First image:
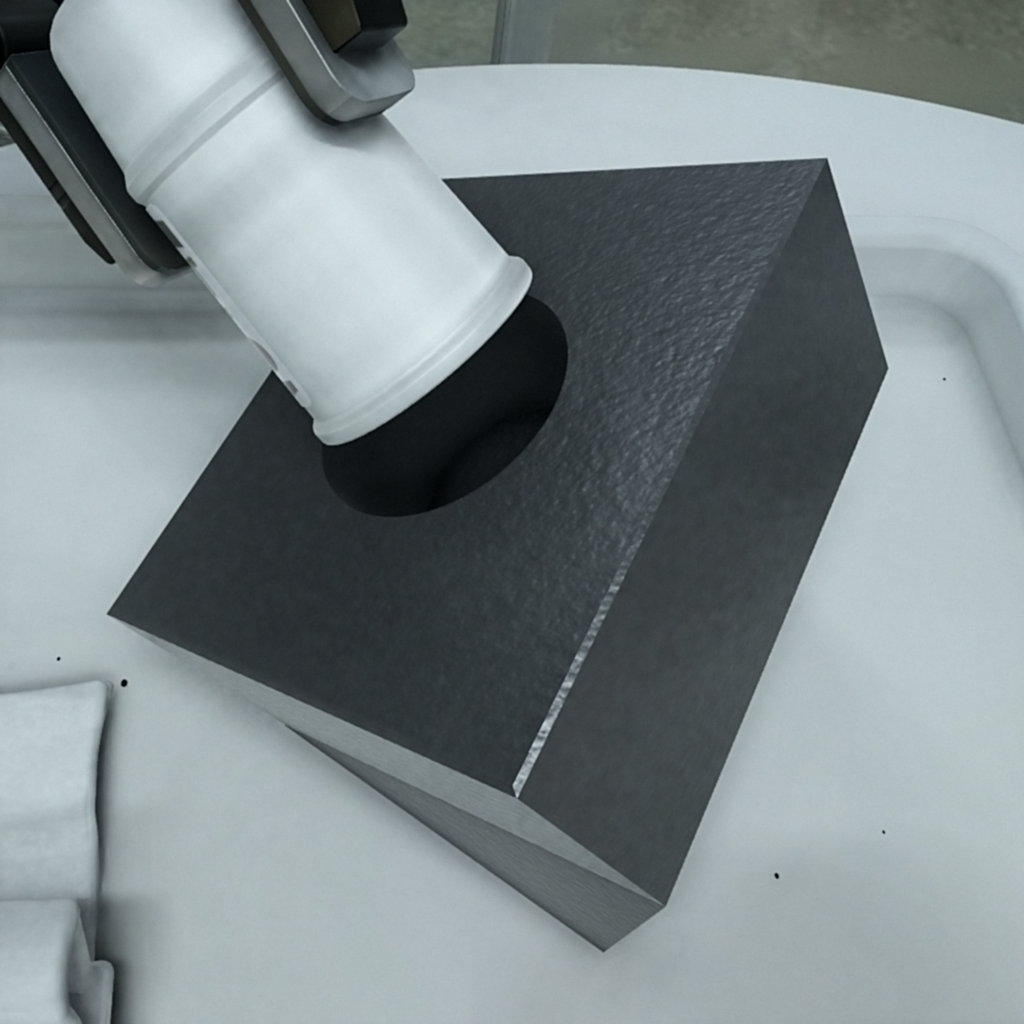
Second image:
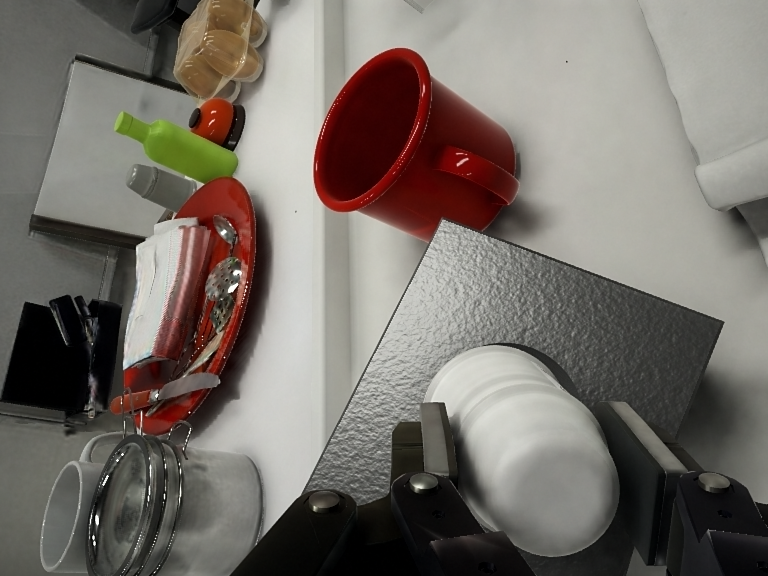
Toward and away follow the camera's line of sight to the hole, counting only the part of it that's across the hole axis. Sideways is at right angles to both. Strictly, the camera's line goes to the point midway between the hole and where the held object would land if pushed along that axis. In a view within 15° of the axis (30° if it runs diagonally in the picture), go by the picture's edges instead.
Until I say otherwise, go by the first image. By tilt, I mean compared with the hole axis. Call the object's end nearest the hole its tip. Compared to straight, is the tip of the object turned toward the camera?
Yes

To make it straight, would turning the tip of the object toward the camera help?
No

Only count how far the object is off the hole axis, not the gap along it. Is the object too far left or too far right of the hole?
right

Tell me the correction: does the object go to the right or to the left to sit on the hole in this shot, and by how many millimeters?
To the left, 3 millimeters
